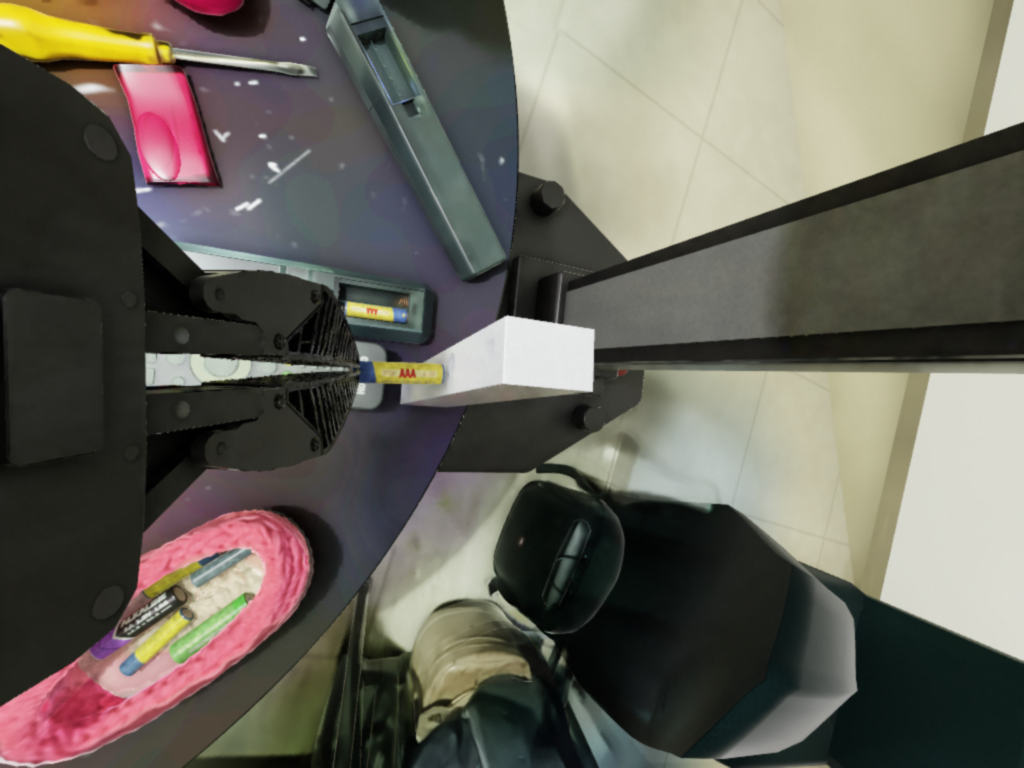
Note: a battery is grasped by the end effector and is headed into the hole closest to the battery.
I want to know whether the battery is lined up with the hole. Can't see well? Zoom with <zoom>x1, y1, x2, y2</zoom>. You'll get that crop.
<zoom>360, 320, 470, 430</zoom>
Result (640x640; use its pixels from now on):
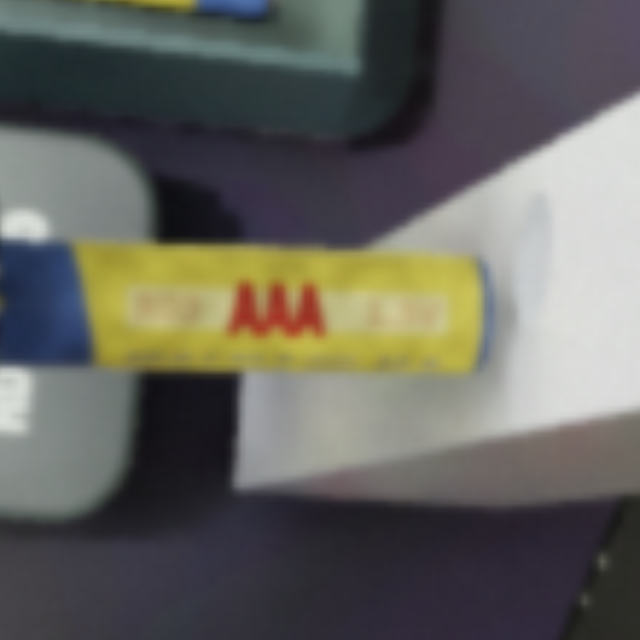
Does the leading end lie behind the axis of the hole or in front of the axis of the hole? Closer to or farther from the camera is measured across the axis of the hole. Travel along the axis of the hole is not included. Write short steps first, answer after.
Leading end at [482, 314], hole at [533, 259]
Gap along the axis ≈ 2.1 mm
Pushed straight in, it lands at [505, 317]
Its miss has a component of 21.9 px away from the viewer
Scale that way ≈ 3.09 px/mm
Offset = 21.9 / 3.09 = 7.1 mm
So: behind
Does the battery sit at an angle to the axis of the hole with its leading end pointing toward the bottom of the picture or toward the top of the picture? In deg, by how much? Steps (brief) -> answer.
Leading end at [482, 314]
30 mm back along its center line: [122, 305]
If it were straight, that would be at [124, 281]
The difference has a component of 24.2 px toward the bottom of the picture
At about 12.18 px/mm, that's 24.2 / 12.18 = 2.0 mm
Its back end leans asin(2.0 / 30) = 4° that way, so its leading end points toward the top of the picture
So: 4 degrees up
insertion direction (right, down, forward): [0.91, 0.08, 0.40]
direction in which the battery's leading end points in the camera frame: [0.93, 0.02, 0.38]
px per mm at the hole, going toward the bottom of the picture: 11.8
